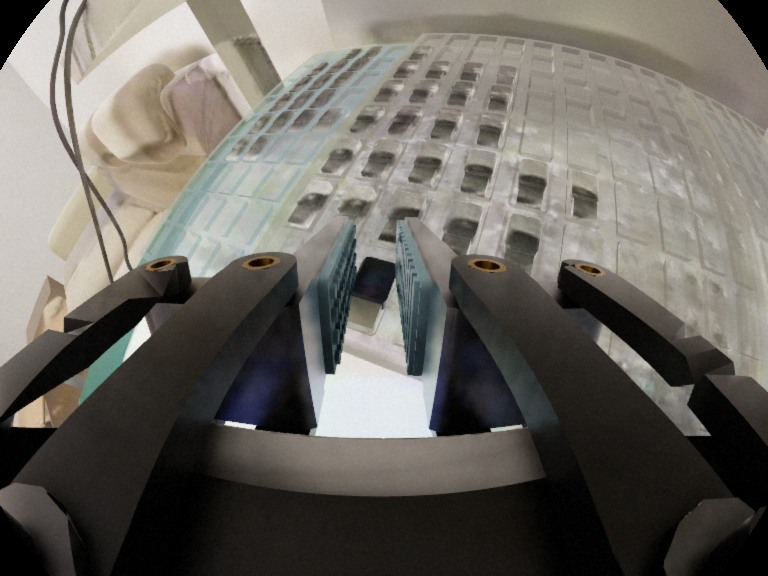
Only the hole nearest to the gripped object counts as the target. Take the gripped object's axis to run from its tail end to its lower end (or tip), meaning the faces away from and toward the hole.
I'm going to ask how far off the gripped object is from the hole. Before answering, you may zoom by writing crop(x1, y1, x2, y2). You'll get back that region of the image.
crop(260, 230, 480, 450)
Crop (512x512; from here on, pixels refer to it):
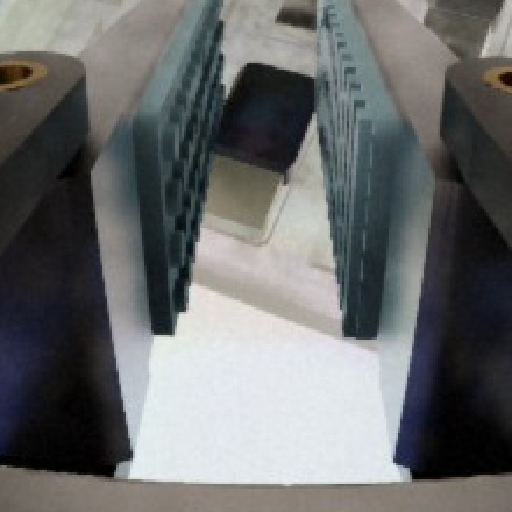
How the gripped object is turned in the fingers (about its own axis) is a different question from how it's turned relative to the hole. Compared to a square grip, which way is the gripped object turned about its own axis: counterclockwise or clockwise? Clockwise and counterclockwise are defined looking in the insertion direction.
clockwise
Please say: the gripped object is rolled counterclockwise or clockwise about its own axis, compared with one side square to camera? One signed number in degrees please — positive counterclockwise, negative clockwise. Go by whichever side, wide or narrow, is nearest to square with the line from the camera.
-22
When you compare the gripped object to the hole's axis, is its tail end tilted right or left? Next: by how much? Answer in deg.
14° right
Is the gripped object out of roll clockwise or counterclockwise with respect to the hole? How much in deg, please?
6° counterclockwise
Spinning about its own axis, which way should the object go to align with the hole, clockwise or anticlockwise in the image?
It should go clockwise.
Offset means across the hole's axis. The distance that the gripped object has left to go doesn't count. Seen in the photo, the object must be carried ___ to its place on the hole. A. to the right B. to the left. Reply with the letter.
B
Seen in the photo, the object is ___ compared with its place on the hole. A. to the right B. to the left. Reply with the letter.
A
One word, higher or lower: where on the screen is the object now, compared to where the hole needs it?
lower
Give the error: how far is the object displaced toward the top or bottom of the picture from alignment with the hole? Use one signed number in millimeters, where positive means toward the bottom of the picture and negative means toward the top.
+5.5 mm
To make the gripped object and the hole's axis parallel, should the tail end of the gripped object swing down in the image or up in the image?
down
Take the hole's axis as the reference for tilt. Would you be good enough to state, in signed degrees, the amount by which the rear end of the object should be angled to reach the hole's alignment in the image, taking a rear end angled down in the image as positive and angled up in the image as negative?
+6°
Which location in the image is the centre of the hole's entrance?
[251, 141]
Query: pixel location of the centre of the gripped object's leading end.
[256, 158]
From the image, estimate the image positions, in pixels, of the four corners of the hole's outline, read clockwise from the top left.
[243, 49], [338, 72], [262, 248], [164, 212]
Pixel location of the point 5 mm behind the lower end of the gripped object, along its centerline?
[256, 142]
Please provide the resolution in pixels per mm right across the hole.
5.5
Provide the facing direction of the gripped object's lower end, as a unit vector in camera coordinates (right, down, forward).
[-0.01, 0.52, 0.85]
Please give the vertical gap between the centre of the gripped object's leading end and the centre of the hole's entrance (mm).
4.9
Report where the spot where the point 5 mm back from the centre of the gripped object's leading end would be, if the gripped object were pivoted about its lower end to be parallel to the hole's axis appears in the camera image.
[248, 145]
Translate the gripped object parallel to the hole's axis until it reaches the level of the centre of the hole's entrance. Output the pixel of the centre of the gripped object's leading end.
[264, 169]
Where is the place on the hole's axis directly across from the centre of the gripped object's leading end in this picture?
[243, 129]
